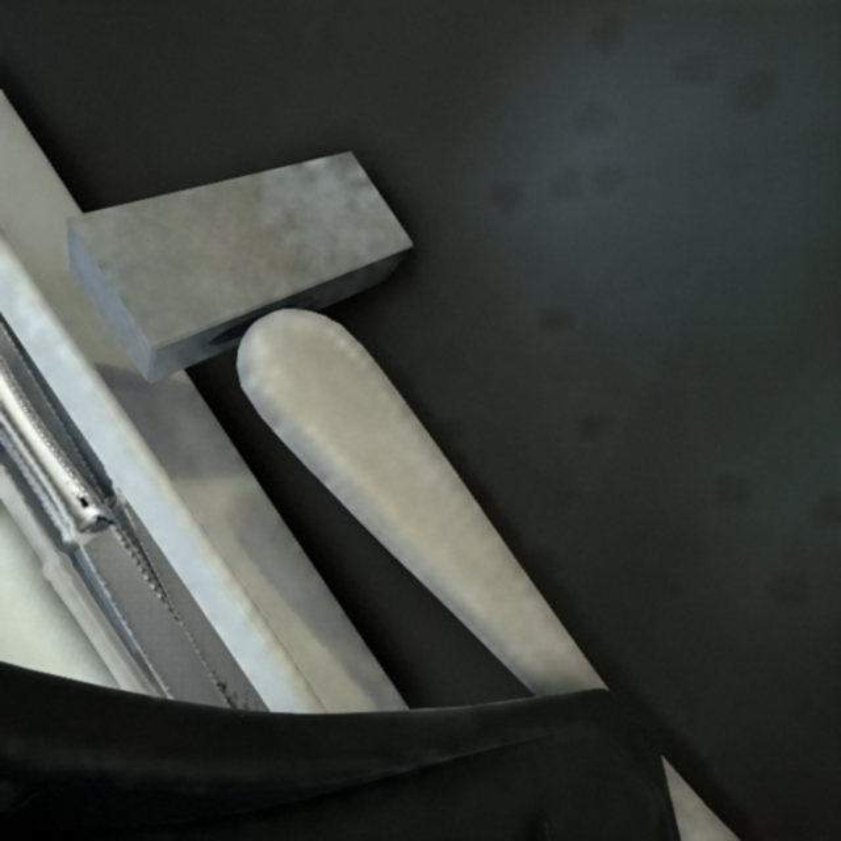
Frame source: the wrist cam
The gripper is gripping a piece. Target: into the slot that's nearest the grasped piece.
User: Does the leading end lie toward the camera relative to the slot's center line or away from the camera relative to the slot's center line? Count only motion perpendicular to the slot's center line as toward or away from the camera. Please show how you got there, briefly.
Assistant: Leading end at [263, 317], slot at [266, 319]
Gap along the axis ≈ 2.3 mm
Pushed straight in, it lands at [255, 305]
Its miss has a component of 17.4 px toward the camera
Scale that way ≈ 1.98 px/mm
Offset = 17.4 / 1.98 = 8.8 mm
So: toward

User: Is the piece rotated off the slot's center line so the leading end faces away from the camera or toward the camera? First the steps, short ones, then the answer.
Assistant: Leading end at [263, 317]
50 mm back along its center line: [473, 567]
If it were straight, that would be at [445, 586]
The difference has a component of 3.2 px toward the camera
At about 1.83 px/mm, that's 3.2 / 1.83 = 1.7 mm
Its back end leans asin(1.7 / 50) = 2° that way, so its leading end points away from the camera
So: away

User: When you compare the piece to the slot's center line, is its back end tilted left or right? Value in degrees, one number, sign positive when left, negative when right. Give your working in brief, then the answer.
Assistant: Leading end at [263, 317]
50 mm back along its center line: [473, 567]
If it were straight, that would be at [445, 586]
The difference has a component of 33.6 px right
At about 6.56 px/mm, that's 33.6 / 6.56 = 5.1 mm
Its back end leans asin(5.1 / 50) = 6° that way, so its leading end points left
So: -6

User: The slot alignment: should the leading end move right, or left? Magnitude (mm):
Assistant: 0.3 mm right
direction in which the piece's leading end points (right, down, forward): [-0.64, -0.76, 0.02]
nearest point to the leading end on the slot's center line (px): [274, 330]
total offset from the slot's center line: 8.8 mm
